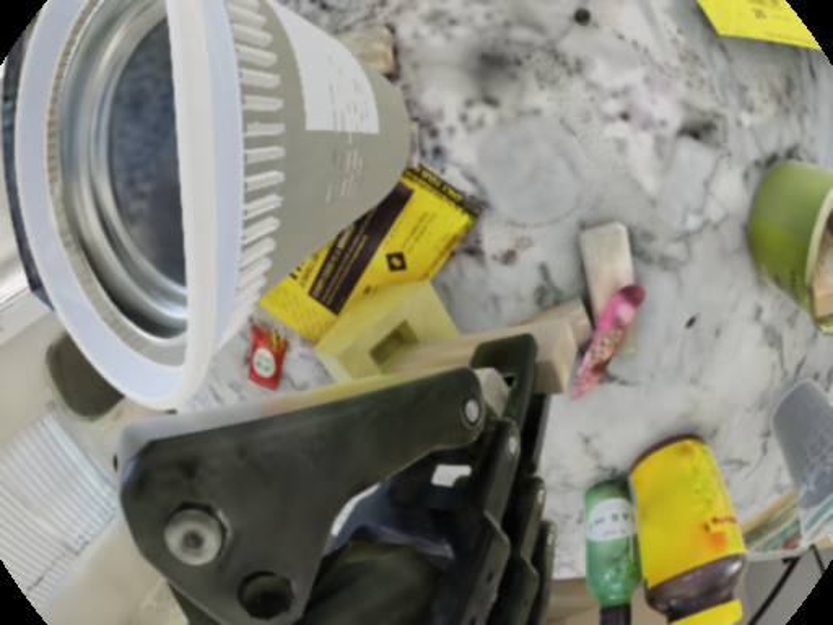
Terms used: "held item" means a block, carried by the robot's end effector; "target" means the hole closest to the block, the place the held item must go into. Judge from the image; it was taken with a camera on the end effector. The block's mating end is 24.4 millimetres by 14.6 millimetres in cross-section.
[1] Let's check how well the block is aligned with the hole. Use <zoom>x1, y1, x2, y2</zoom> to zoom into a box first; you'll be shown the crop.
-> <zoom>350, 260, 690, 600</zoom>
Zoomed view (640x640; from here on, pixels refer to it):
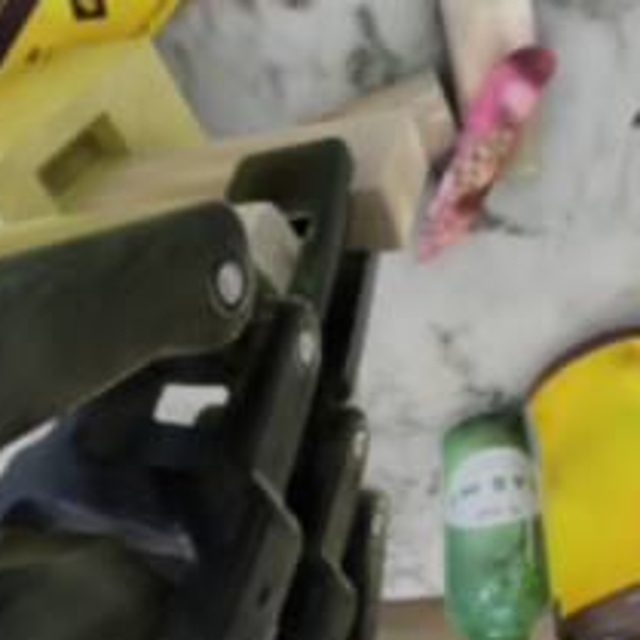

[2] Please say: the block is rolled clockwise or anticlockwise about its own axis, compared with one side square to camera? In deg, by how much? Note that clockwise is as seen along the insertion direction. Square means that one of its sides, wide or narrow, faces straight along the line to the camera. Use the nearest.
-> 35 degrees anticlockwise

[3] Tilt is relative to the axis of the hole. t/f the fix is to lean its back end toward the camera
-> true

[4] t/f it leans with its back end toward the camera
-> false

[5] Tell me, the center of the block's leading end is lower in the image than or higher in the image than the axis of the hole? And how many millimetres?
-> 9.3 mm lower

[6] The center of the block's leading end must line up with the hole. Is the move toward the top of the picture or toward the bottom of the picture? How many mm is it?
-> 9.3 mm up

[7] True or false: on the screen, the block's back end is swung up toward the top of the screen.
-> True

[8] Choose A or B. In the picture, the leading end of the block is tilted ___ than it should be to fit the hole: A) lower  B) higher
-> A

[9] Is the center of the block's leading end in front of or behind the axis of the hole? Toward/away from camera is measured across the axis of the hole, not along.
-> behind

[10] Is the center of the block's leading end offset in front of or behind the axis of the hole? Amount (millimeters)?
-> 6.3 mm behind

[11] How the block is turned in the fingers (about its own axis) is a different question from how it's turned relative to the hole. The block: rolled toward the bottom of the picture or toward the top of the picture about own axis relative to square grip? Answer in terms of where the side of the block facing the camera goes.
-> up
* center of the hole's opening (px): (85, 164)
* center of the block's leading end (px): (110, 207)
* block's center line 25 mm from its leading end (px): (188, 200)
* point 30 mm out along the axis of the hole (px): (157, 174)
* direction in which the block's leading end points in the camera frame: [-0.71, 0.18, 0.68]
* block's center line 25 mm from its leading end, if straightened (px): (172, 221)
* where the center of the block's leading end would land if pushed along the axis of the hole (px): (99, 204)
